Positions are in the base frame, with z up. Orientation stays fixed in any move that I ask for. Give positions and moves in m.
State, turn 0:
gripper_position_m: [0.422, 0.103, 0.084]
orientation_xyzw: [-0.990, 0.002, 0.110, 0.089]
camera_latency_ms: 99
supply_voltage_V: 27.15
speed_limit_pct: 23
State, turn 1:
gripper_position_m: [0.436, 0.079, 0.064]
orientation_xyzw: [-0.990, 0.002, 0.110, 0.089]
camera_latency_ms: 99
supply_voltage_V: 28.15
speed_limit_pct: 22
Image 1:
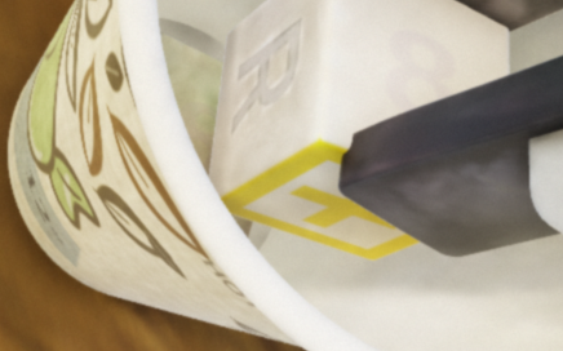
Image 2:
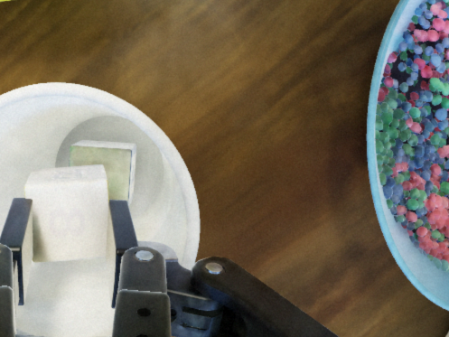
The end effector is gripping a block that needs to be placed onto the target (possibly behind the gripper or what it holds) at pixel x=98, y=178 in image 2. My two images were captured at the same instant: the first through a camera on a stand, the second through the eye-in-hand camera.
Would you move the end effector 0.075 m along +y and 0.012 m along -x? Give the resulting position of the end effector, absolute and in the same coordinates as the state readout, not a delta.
[0.424, 0.154, 0.064]
